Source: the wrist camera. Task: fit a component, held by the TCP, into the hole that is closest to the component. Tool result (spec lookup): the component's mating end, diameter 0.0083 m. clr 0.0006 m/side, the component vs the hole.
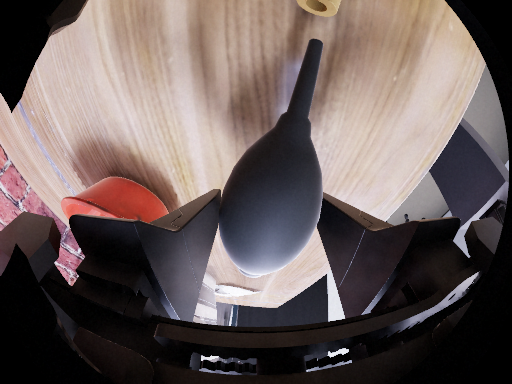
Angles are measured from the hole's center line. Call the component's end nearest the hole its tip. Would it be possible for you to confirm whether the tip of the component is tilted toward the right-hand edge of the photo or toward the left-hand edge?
It is tilted toward the left-hand edge.
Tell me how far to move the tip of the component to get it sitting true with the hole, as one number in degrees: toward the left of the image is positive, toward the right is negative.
-6.2°
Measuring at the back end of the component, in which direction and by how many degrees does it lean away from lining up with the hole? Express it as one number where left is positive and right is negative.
-6.2°
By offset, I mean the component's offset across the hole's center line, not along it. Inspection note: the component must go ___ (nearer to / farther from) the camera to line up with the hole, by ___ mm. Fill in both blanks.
Nearer to, 3.4 mm
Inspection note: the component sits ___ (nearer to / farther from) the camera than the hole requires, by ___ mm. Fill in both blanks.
Farther from, 3.4 mm
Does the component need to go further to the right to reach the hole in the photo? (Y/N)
N
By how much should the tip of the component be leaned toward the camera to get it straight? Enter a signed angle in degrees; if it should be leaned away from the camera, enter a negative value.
-1.8°
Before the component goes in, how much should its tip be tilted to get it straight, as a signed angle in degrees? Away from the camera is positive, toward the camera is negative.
+1.8°
